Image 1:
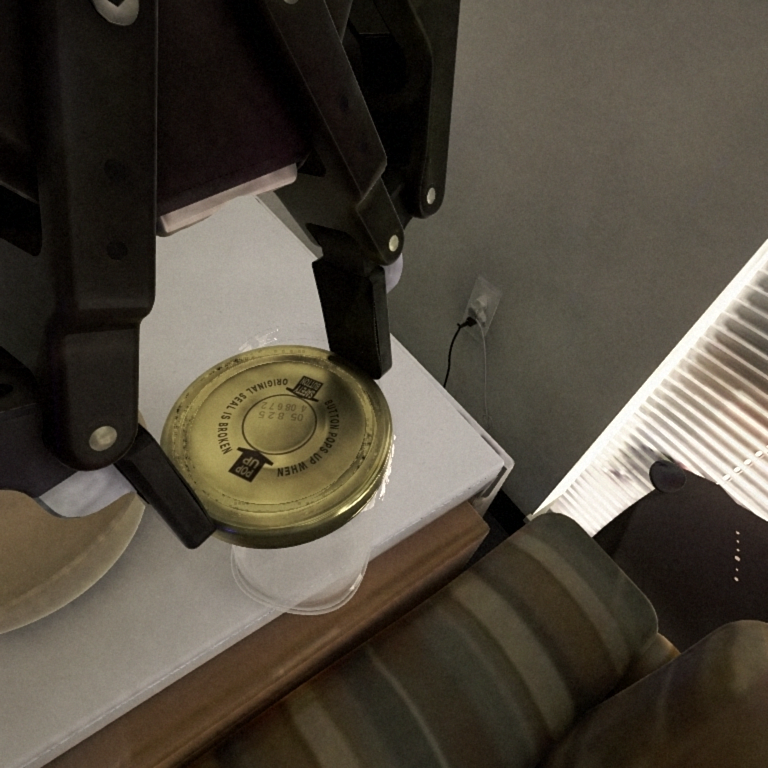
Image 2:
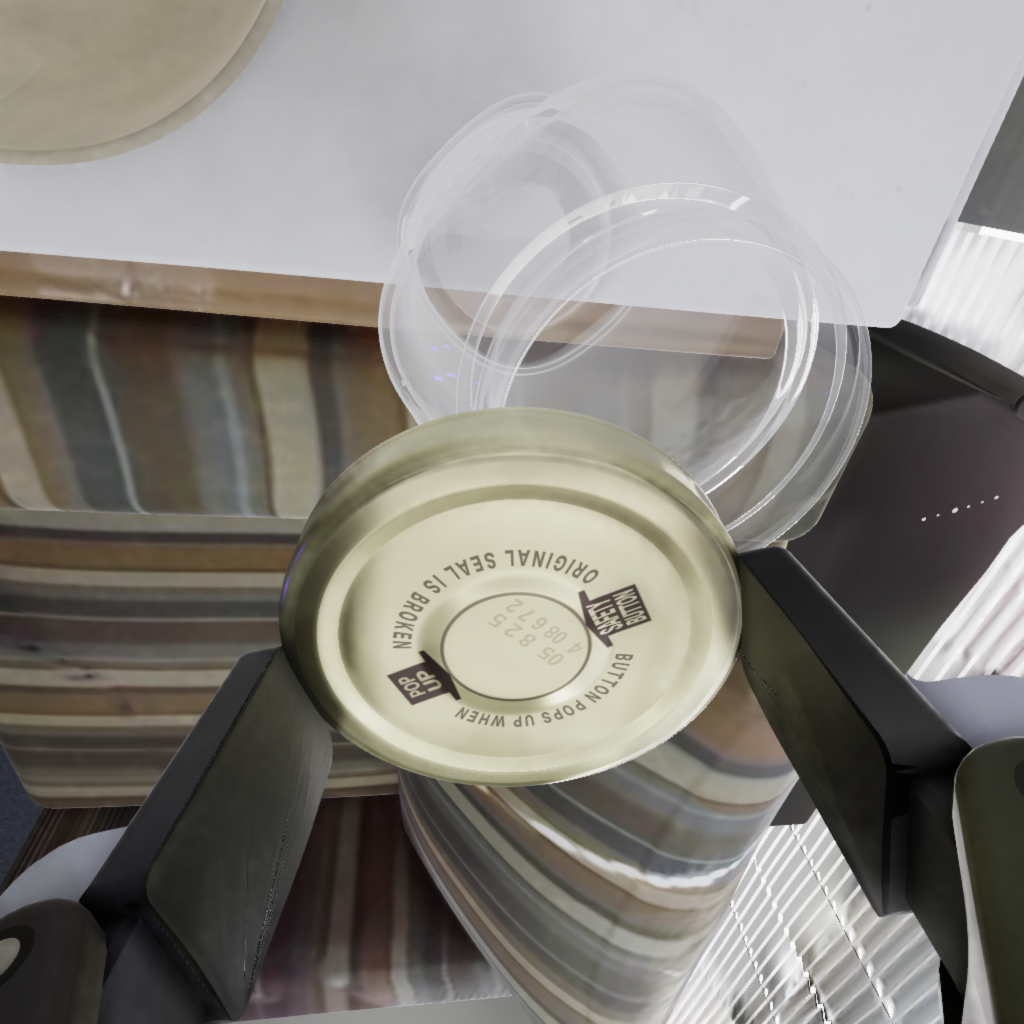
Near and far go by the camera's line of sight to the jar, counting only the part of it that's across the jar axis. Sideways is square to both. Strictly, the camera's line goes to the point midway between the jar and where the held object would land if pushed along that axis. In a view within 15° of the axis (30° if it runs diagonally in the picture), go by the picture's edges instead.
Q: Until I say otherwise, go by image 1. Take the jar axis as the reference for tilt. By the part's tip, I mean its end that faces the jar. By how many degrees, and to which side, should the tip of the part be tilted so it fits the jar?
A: 4.5° to the left
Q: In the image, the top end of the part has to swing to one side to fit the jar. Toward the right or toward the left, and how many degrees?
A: Toward the right, 4.5°
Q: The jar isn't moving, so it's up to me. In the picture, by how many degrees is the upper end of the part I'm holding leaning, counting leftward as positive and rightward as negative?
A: 4.5°
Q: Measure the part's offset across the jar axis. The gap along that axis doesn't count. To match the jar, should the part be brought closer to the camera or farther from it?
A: Farther
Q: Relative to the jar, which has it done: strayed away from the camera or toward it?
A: toward
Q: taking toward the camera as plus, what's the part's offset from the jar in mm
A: +35 mm
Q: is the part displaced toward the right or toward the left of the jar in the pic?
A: toward the left
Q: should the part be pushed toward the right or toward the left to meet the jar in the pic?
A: toward the right
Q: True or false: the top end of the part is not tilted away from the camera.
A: True
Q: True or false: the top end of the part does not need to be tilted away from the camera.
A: False
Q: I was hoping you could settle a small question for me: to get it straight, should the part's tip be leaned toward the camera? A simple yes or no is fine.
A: Yes
